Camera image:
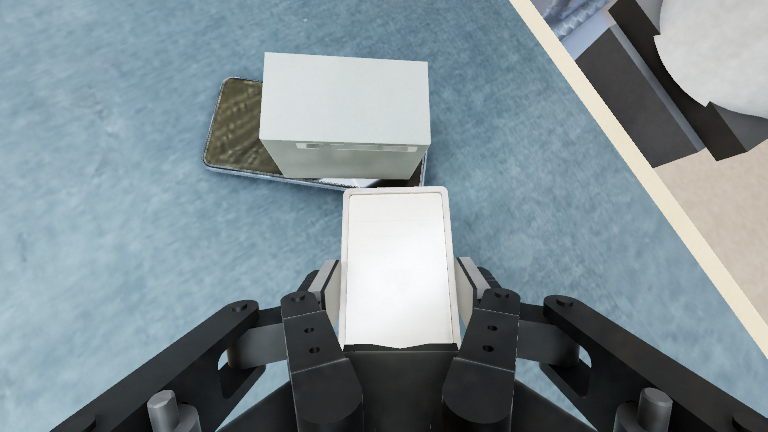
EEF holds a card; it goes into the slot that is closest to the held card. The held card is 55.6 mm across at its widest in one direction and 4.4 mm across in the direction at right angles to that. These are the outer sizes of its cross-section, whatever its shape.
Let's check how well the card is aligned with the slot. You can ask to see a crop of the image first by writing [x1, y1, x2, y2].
[220, 30, 540, 350]
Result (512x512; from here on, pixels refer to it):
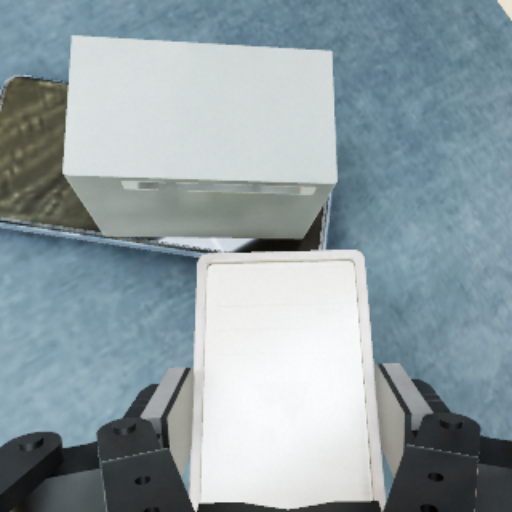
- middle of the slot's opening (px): [220, 188]
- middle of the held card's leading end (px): [280, 253]
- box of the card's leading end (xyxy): [200, 248, 360, 258]
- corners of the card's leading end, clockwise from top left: [200, 253], [360, 248], [359, 254], [202, 258]
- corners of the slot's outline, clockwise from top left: [135, 181], [303, 187], [300, 193], [137, 189]
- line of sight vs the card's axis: 65°
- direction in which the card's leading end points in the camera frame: [-0.01, -0.94, 0.34]
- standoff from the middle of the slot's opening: 24 mm
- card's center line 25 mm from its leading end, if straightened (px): [281, 327]
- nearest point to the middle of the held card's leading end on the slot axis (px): [220, 255]
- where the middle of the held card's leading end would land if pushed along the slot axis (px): [278, 186]
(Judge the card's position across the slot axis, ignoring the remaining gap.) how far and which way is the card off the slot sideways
20 mm right
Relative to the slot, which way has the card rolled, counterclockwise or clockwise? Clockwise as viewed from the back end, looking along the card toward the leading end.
counterclockwise
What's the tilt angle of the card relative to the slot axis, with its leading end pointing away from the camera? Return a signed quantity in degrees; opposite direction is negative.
9
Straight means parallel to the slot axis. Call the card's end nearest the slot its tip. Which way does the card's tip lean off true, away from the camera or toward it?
Away
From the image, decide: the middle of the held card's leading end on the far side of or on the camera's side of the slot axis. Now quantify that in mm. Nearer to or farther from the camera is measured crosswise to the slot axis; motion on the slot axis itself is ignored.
1 mm to the camera's side
